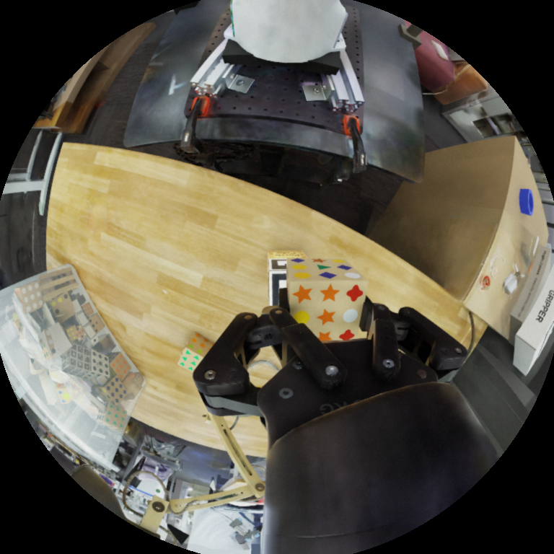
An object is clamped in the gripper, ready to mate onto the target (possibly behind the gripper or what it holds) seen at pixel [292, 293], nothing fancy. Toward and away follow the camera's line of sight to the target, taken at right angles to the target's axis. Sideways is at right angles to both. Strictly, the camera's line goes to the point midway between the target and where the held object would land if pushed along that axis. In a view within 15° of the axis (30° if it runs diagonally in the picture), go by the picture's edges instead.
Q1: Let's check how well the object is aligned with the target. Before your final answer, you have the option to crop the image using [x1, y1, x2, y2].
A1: [200, 180, 360, 340]
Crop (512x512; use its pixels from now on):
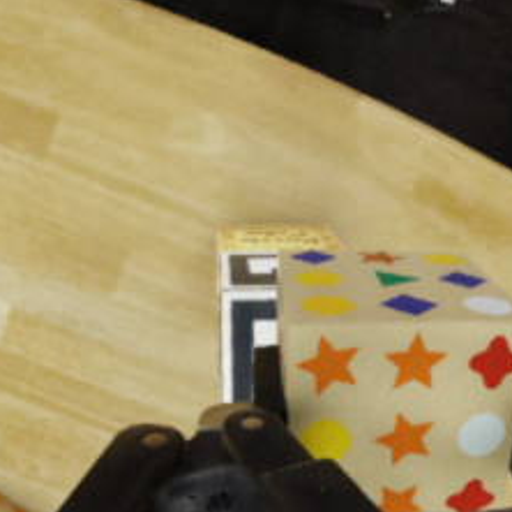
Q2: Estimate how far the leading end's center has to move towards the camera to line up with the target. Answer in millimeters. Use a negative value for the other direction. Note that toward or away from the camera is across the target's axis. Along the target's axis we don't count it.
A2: -11.3
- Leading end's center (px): (368, 340)
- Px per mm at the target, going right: 2.8
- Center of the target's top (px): (297, 362)
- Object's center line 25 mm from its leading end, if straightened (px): (388, 373)
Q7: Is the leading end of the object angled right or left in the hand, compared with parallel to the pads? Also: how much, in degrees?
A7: 0°
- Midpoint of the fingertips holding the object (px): (381, 371)
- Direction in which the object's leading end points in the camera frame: [0.02, -0.35, 0.94]
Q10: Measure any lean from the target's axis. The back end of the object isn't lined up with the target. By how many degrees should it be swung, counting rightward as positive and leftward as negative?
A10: +4°
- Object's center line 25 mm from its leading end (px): (382, 376)
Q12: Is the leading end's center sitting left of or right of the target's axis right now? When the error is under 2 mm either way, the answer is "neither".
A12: Right
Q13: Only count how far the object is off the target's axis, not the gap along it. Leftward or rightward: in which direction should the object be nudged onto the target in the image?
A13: Leftward
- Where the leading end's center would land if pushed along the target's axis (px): (348, 307)
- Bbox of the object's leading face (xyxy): [274, 248, 466, 421]
